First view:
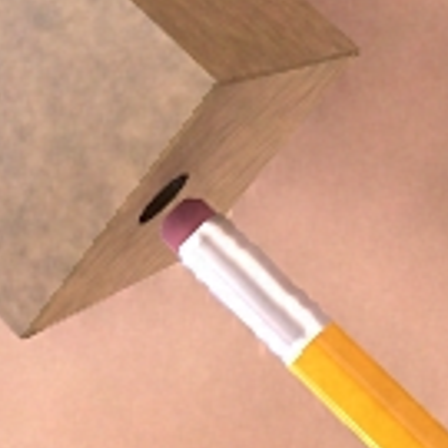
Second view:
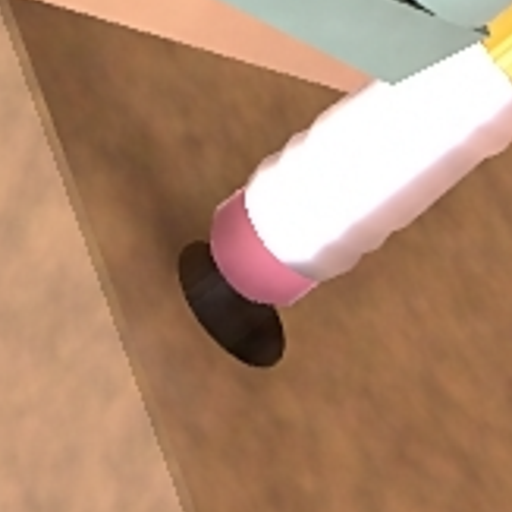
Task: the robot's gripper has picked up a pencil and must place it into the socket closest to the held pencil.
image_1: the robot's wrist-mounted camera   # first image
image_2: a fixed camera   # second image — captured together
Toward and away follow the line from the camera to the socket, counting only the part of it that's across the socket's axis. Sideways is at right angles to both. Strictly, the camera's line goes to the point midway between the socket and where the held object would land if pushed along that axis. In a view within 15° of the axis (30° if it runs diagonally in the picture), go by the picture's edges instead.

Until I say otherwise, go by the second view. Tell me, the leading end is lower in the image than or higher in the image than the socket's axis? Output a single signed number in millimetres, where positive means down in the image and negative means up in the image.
-1.4

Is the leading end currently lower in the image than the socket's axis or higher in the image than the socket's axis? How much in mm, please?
higher, 1.4 mm

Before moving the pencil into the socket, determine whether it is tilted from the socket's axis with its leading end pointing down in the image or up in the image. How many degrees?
down, 0.3°

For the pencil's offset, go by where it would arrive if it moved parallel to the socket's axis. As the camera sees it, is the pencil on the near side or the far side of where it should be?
the near side

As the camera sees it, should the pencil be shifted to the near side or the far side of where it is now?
the far side
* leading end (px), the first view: (175, 212)
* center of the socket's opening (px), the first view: (163, 199)
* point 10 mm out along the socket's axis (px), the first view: (221, 257)
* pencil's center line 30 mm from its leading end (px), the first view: (362, 394)
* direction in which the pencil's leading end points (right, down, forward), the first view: [-0.69, -0.69, 0.21]
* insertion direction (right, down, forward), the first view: [-0.69, -0.70, 0.21]
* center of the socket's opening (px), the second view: (231, 304)
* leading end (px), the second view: (241, 265)
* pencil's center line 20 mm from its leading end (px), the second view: (494, 66)
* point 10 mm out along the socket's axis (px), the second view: (356, 208)
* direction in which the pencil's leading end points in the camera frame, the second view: [-0.69, 0.54, 0.48]
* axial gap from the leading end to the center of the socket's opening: 2.5 mm
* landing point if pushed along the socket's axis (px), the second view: (210, 290)
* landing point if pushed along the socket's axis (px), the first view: (160, 197)
